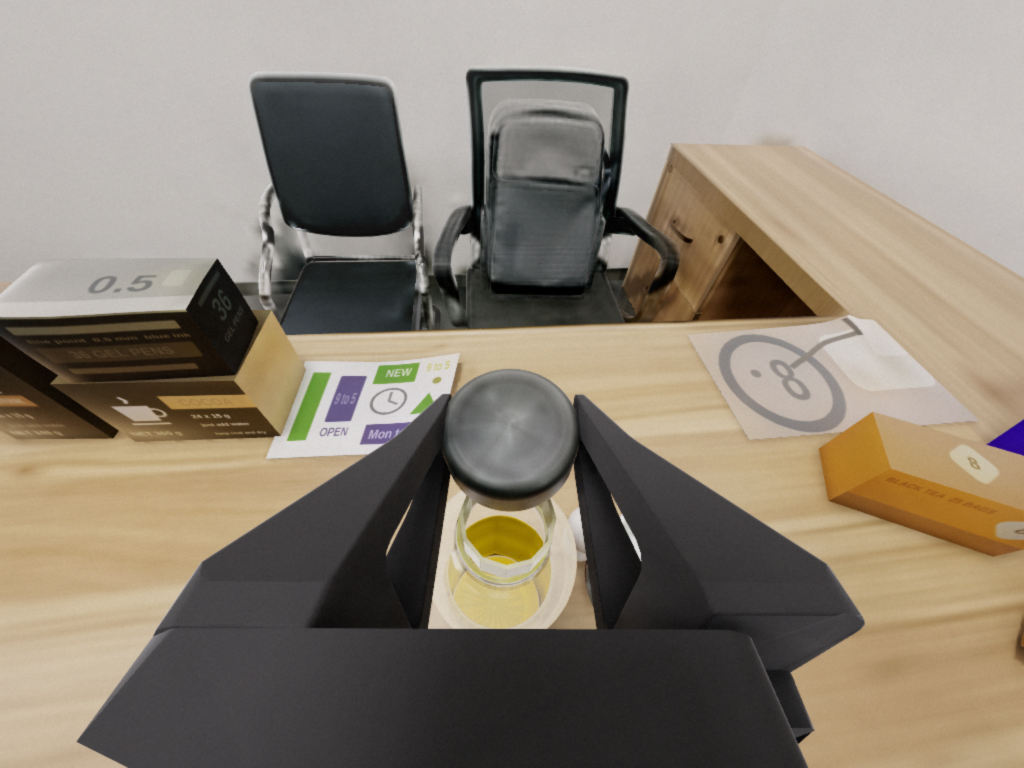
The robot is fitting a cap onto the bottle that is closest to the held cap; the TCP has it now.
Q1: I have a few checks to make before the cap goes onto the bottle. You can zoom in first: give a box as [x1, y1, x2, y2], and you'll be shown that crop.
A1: [350, 310, 650, 610]
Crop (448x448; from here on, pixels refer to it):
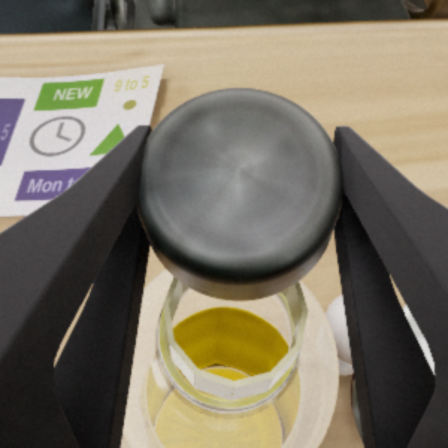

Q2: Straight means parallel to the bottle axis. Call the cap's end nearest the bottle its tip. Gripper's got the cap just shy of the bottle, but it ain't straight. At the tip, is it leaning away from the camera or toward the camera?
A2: Away

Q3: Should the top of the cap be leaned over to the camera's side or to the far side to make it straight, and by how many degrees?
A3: To the far side, 8 degrees.

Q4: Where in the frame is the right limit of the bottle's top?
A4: [307, 317]

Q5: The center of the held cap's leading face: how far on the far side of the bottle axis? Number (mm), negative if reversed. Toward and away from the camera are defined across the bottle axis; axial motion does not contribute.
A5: 12.6

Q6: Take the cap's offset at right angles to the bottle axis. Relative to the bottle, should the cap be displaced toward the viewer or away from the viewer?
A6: Toward the viewer

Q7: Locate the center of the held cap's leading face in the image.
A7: [239, 203]

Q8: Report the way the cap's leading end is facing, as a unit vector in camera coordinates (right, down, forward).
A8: [0.01, 0.52, 0.85]

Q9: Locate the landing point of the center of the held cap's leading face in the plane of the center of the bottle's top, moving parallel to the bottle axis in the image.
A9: [233, 259]

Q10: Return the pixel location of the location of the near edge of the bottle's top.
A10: [226, 386]

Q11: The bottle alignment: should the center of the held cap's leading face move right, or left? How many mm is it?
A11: right, 2.0 mm

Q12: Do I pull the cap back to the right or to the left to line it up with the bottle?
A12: right

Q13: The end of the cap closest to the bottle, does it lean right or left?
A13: It leans right.

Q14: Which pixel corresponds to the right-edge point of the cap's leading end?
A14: [334, 214]

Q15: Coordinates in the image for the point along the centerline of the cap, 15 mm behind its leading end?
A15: [238, 175]

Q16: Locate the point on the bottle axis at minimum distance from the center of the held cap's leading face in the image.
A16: [242, 258]

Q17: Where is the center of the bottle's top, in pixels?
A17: [235, 307]

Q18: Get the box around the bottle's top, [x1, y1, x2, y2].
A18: [164, 241, 307, 386]
